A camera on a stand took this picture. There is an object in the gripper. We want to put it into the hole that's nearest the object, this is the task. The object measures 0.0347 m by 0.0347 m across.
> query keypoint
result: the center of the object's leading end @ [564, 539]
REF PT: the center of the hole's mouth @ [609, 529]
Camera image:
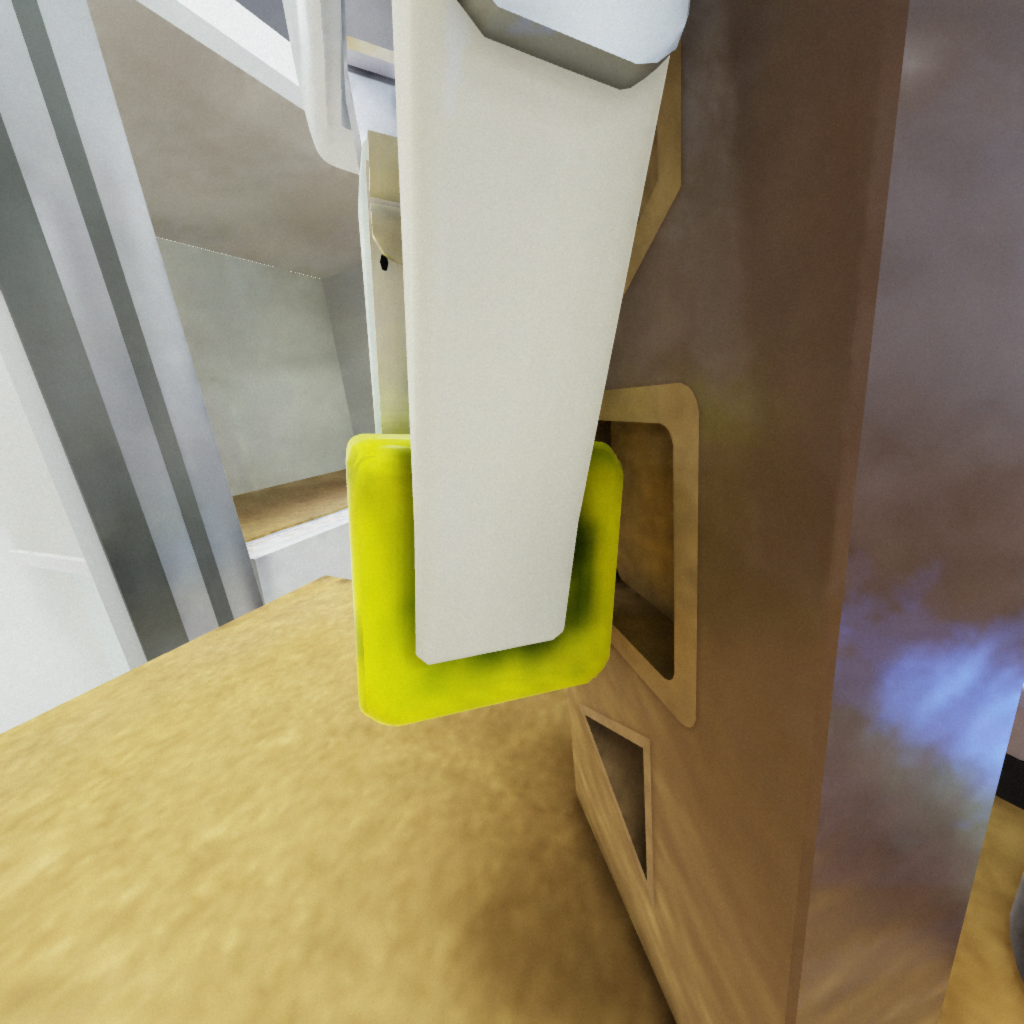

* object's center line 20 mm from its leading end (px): [451, 548]

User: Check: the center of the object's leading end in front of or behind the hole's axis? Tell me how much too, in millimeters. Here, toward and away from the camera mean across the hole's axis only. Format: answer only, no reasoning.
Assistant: 0.3 mm behind

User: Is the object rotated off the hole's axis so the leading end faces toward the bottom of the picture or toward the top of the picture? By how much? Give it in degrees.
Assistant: 5 degrees down

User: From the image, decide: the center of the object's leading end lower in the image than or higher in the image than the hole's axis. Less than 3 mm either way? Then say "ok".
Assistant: ok

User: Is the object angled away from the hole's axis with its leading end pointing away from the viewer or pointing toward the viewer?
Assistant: away

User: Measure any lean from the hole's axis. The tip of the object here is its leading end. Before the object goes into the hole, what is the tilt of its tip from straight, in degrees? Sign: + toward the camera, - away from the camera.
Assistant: -10°

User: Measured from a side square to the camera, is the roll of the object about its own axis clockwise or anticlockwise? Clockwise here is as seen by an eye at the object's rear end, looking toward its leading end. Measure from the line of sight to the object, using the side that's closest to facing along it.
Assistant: clockwise
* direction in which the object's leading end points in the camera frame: [0.93, -0.05, 0.36]
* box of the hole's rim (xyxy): [563, 418, 674, 689]
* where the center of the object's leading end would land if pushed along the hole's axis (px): [608, 531]
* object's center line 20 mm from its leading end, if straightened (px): [450, 560]

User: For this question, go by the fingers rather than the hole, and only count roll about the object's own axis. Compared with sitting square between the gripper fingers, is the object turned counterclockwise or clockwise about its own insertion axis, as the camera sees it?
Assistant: Counterclockwise

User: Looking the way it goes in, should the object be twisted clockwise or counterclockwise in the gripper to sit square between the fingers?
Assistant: It should be twisted clockwise in the gripper.
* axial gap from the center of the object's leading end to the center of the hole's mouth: 8.5 mm
